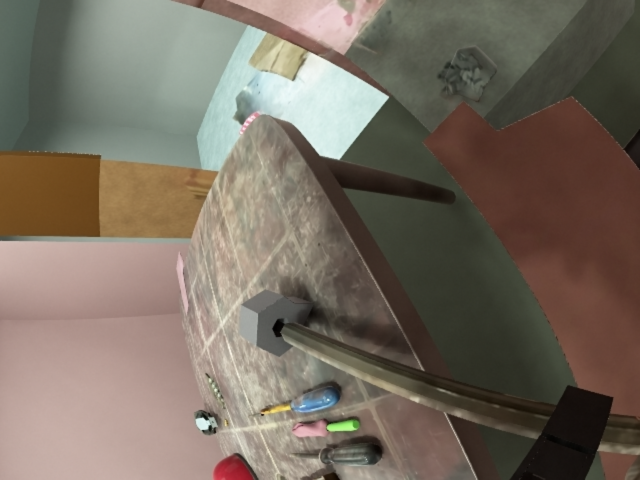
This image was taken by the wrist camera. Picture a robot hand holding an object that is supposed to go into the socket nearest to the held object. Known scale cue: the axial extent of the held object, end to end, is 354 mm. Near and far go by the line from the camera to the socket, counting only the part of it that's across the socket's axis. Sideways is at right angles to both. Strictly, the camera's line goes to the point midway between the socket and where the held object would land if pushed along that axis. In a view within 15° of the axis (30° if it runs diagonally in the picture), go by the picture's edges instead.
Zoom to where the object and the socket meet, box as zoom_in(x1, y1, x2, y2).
zoom_in(250, 300, 350, 400)
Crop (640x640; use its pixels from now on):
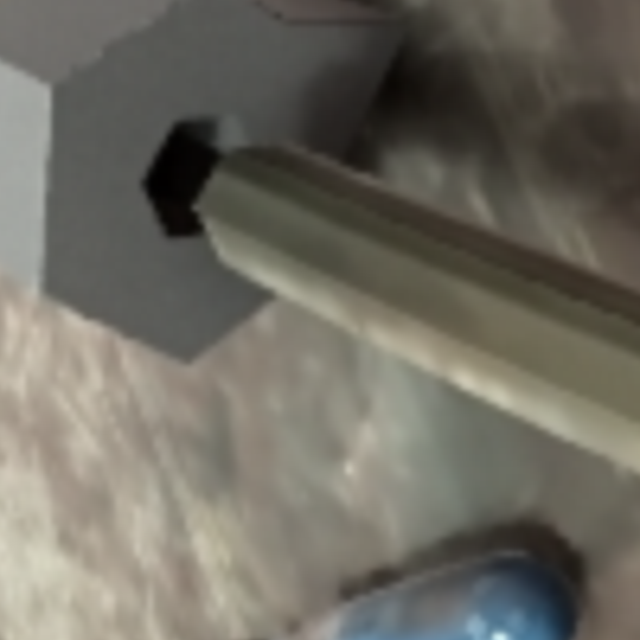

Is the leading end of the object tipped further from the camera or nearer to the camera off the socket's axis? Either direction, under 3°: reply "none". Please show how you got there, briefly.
If it were straight, the object would be seen about 40° from end-on
It's seen about 41° from end-on
Its back end leans 41 - 40 = 1° further from the camera, so its leading end points nearer to the camera
So: none

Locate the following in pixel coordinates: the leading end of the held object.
(246, 197)

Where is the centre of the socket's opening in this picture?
(201, 177)

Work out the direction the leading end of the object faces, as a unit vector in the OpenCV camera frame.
[-0.67, -0.04, 0.74]

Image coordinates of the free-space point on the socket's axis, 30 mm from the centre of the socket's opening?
(313, 232)

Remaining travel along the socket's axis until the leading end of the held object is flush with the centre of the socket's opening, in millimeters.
10.4 mm

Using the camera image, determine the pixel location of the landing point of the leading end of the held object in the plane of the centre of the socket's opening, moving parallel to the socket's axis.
(210, 179)
